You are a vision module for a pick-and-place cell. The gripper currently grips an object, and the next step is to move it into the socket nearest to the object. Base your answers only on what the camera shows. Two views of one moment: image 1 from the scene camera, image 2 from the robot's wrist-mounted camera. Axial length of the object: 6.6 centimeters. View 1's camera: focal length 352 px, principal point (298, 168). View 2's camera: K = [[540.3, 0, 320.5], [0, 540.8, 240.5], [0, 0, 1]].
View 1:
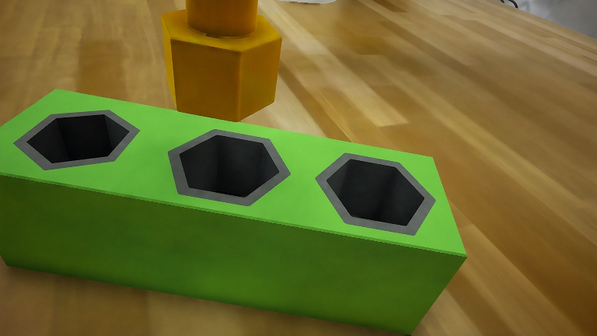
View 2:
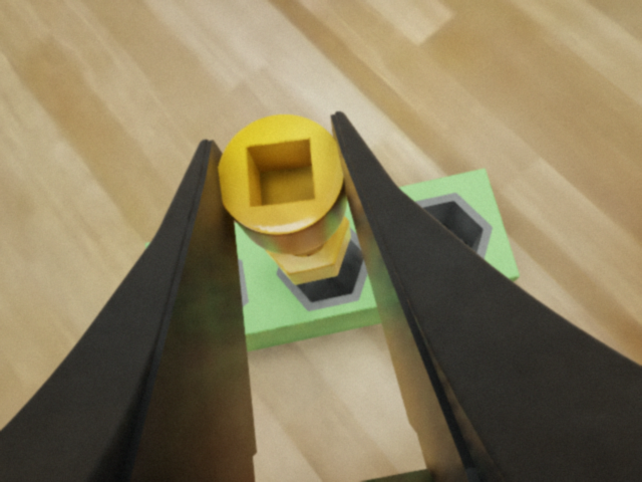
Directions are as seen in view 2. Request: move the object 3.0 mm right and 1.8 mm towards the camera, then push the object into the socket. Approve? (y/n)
No. Tilt the object's top 2° away from the camera, pivoting on its bottom. Then make that move, and slide it straight in.
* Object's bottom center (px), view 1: (221, 92)
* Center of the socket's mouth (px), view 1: (229, 163)
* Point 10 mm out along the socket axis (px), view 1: (230, 135)
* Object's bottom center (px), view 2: (309, 245)
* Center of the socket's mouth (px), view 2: (324, 263)
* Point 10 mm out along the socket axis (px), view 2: (322, 256)
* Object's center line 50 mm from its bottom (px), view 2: (289, 196)
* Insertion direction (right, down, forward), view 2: [0.09, 0.29, 0.95]
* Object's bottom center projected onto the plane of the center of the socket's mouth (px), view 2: (315, 262)
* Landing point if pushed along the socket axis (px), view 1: (220, 158)

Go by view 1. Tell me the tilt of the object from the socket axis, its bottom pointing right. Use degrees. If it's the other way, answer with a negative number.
0
